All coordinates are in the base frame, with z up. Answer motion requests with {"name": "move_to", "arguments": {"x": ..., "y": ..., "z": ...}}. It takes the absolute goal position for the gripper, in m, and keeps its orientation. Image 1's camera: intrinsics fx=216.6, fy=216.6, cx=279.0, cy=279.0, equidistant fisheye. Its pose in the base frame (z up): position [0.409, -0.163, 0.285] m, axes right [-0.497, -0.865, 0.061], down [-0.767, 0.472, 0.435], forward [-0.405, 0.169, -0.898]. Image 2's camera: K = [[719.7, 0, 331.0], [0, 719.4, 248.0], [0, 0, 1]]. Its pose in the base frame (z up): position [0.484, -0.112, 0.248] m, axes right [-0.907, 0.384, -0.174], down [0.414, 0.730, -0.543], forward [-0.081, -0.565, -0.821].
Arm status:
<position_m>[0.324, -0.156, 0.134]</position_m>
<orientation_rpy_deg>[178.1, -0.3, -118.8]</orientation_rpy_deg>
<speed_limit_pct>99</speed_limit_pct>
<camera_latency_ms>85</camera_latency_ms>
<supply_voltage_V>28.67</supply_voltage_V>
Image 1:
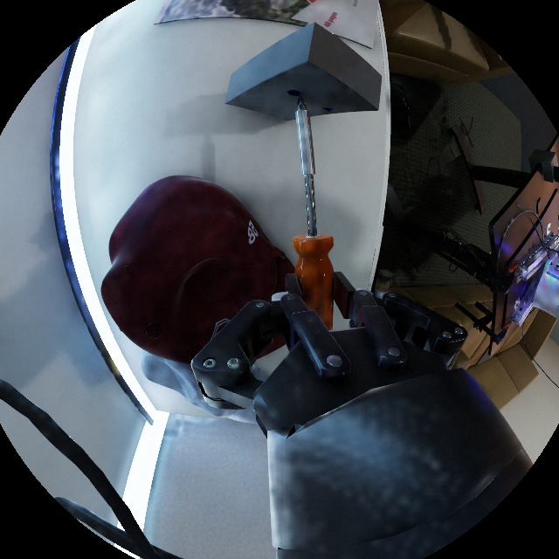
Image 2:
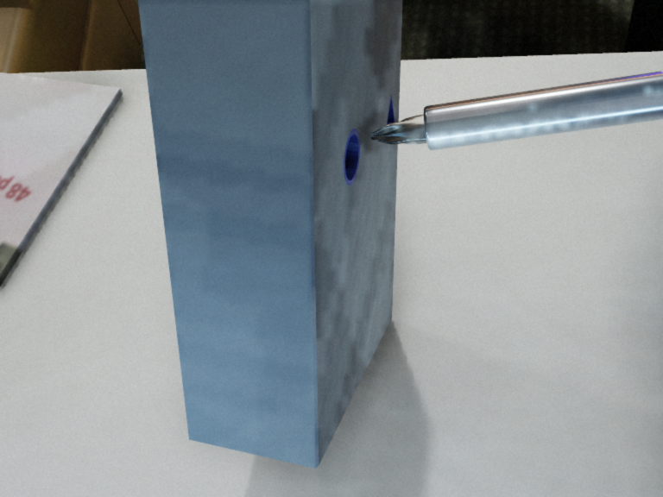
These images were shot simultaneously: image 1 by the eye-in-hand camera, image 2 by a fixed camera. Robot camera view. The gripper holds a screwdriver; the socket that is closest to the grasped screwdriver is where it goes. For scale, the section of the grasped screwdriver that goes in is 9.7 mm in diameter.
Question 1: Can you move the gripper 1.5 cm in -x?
{"name": "move_to", "arguments": {"x": 0.309, "y": -0.156, "z": 0.134}}
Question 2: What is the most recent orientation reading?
[178.1, -0.3, -118.8]
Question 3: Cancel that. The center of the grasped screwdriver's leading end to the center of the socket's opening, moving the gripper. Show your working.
Now at [0.324, -0.156, 0.134]
Move by [0.006, 0.001, -0.003]
x: 0.324 + 0.006 = 0.330
y: -0.156 + 0.001 = -0.155
z: 0.134 - 0.003 = 0.131
Answer: {"name": "move_to", "arguments": {"x": 0.330, "y": -0.155, "z": 0.131}}
